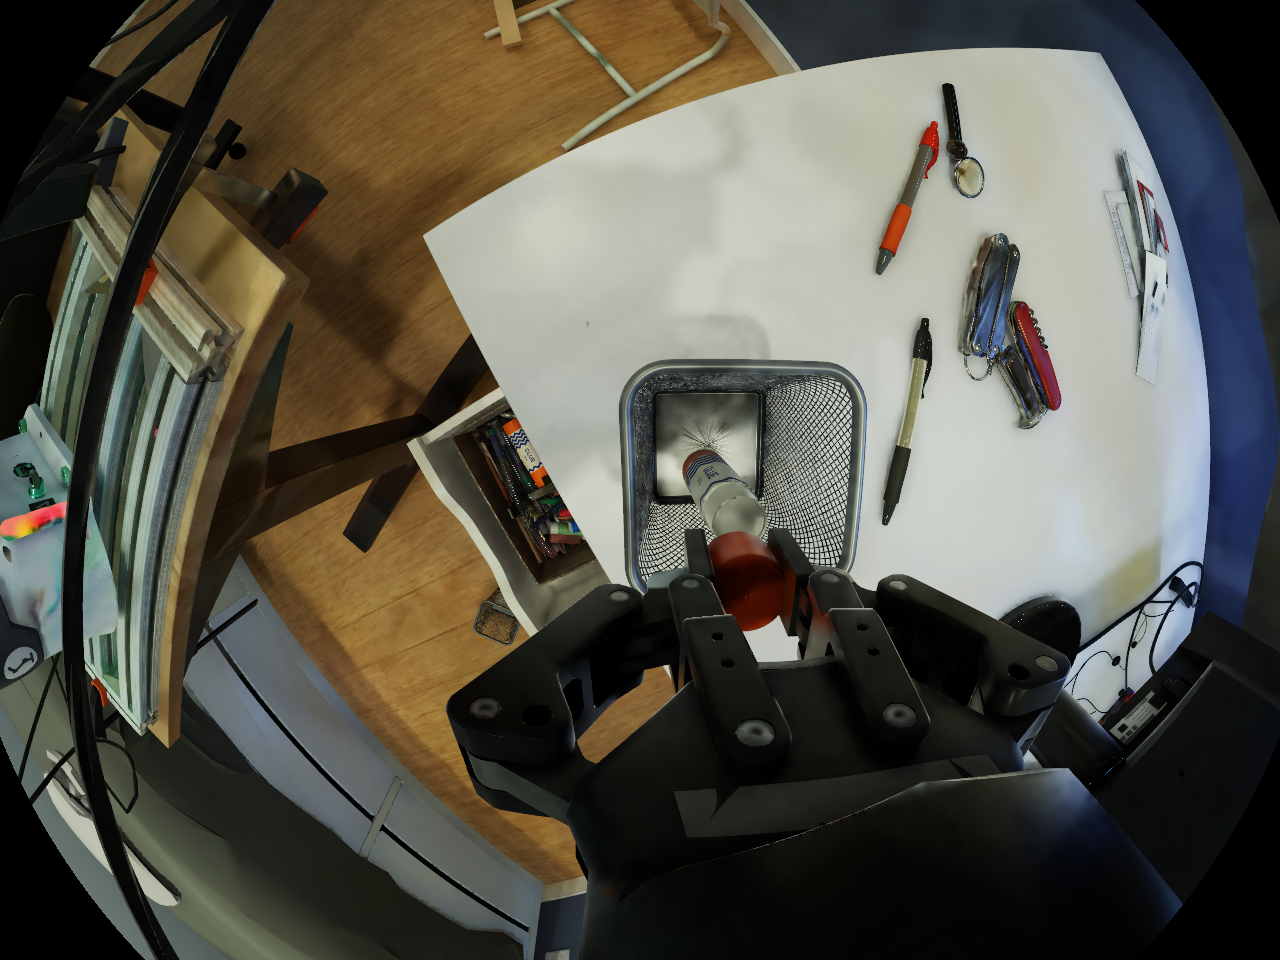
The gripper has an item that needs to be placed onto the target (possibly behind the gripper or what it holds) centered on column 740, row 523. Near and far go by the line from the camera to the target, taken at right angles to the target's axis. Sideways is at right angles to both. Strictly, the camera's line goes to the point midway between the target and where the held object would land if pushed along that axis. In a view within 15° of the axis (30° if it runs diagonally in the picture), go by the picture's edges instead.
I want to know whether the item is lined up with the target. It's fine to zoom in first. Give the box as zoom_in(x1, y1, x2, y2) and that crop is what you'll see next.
zoom_in(620, 460, 810, 650)
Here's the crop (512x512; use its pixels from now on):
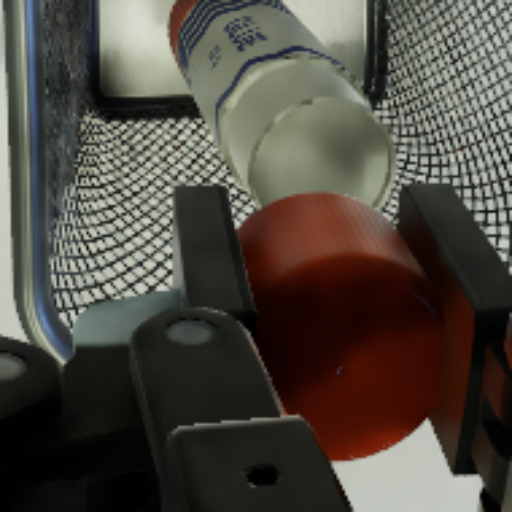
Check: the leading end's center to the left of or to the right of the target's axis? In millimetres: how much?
Left, 9.8 mm
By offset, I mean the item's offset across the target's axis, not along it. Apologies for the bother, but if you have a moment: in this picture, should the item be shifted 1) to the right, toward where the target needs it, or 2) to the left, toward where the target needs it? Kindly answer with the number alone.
1
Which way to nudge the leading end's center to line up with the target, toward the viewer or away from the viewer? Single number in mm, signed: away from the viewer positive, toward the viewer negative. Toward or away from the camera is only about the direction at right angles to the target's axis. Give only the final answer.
-1.5
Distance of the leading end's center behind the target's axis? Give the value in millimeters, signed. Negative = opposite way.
1.5
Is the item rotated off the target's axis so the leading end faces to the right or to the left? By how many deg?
Right, 1 degree
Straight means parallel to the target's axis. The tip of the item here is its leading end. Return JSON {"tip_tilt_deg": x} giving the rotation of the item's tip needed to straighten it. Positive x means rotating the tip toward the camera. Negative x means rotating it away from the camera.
{"tip_tilt_deg": 4}
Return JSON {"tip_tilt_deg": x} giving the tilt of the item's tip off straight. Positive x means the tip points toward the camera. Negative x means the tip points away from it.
{"tip_tilt_deg": -4}
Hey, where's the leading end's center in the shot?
[312, 288]
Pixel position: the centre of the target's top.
[323, 170]
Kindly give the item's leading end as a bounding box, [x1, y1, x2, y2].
[210, 190, 411, 380]
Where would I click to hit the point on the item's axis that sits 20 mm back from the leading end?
[339, 350]
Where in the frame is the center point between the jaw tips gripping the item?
[310, 256]
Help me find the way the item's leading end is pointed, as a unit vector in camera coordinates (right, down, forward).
[0.03, -0.20, 0.98]
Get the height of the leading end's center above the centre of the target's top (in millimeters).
28.9 mm
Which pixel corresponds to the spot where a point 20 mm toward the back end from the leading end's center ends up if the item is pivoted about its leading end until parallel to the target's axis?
[346, 356]
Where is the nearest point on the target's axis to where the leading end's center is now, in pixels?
[371, 241]
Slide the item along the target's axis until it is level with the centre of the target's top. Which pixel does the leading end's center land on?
[272, 211]
